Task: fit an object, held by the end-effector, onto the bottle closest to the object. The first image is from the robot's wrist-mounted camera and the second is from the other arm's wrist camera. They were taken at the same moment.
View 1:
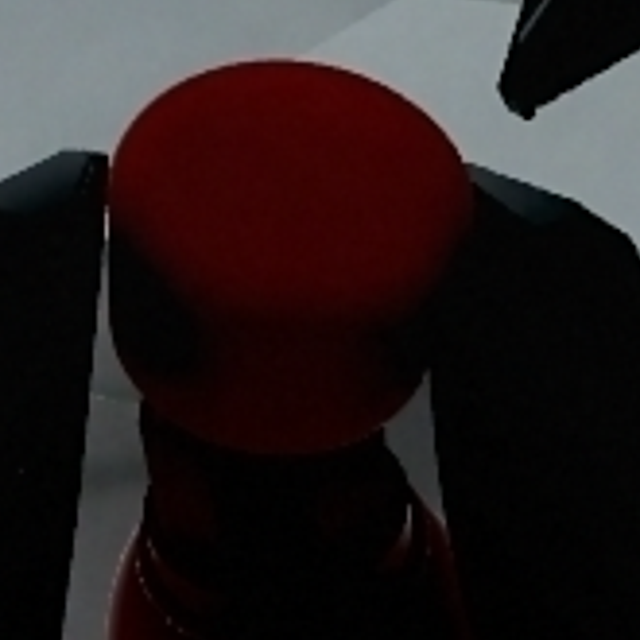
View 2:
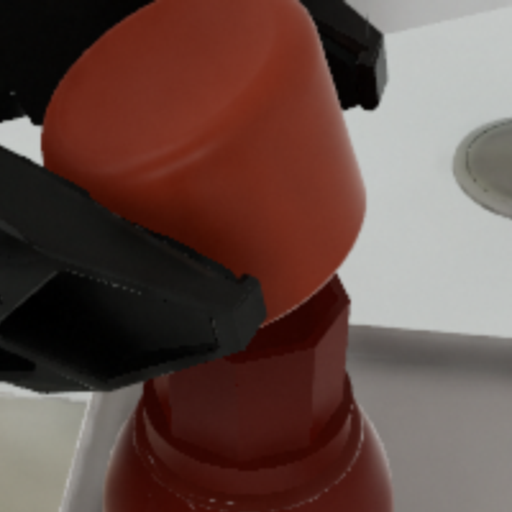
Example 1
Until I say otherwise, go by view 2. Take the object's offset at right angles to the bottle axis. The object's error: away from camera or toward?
Toward the camera.
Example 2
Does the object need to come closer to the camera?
No.
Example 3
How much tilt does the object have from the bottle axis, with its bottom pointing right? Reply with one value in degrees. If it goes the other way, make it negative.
21
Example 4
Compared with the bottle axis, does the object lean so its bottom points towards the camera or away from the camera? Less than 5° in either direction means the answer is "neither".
neither
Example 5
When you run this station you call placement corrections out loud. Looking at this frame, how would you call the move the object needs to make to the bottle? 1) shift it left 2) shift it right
2
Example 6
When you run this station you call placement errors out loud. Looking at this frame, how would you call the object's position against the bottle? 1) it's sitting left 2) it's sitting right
1
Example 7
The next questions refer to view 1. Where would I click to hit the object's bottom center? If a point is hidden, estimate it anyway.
(269, 316)
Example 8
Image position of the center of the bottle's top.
(259, 381)
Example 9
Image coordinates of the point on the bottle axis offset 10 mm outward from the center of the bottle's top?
(248, 298)
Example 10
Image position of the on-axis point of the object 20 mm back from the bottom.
(293, 168)
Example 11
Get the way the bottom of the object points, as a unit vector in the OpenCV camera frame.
[-0.03, 0.65, 0.76]
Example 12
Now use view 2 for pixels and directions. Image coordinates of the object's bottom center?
(240, 242)
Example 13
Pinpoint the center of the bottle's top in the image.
(248, 293)
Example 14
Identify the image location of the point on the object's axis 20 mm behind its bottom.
(165, 73)
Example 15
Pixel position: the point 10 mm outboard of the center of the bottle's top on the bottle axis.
(247, 215)
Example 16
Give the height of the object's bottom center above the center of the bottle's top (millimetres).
8 mm
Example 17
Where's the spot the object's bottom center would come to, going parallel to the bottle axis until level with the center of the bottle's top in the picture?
(241, 301)
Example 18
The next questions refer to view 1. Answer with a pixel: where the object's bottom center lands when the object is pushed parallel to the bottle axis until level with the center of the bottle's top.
(277, 380)
